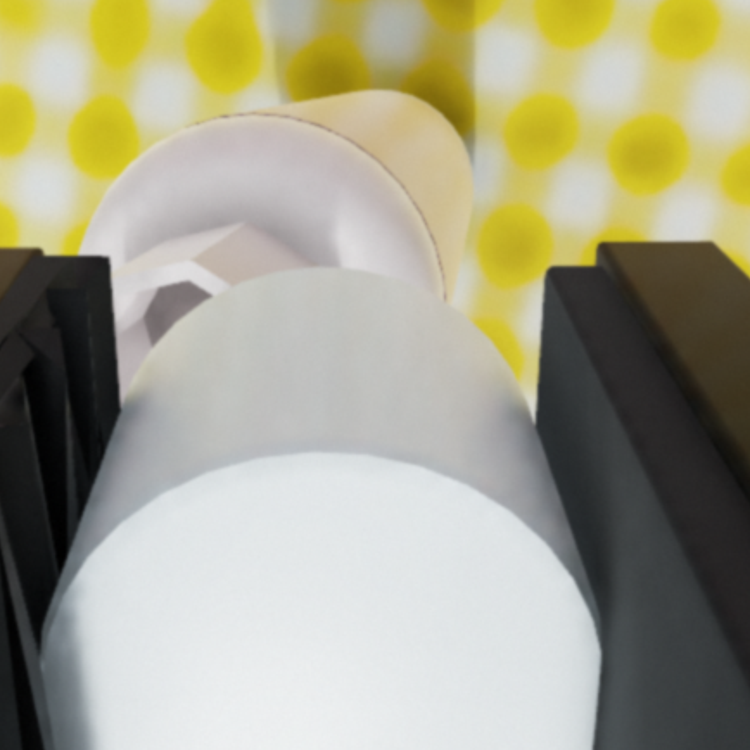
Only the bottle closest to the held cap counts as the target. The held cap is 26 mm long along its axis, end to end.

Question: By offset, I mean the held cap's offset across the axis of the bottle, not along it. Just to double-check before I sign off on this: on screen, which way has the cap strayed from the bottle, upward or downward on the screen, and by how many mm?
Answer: Upward, 1 mm
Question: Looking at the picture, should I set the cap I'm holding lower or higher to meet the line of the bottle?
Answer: lower
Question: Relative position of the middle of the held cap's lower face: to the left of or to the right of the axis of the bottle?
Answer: Right
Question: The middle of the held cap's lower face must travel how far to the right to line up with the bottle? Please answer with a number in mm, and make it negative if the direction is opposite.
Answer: -15
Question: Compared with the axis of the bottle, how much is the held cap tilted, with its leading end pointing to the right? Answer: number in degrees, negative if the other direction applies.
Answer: -8
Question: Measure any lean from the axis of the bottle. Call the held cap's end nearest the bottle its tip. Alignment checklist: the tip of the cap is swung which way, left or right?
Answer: left
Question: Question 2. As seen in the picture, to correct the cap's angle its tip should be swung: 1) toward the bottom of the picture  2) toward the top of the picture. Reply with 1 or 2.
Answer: 1
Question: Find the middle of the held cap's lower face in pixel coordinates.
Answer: (326, 471)
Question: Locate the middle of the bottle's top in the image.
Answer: (175, 395)
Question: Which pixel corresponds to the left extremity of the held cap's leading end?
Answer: (115, 476)
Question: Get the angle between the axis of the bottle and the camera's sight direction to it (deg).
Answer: 20 degrees
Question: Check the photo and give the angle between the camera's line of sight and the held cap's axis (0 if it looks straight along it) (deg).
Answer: 24 degrees
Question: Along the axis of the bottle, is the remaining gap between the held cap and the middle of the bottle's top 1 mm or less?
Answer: No
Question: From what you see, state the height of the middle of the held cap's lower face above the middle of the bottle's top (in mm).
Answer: 22 mm
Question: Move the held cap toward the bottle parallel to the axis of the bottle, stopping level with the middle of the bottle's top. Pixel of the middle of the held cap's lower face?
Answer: (366, 384)
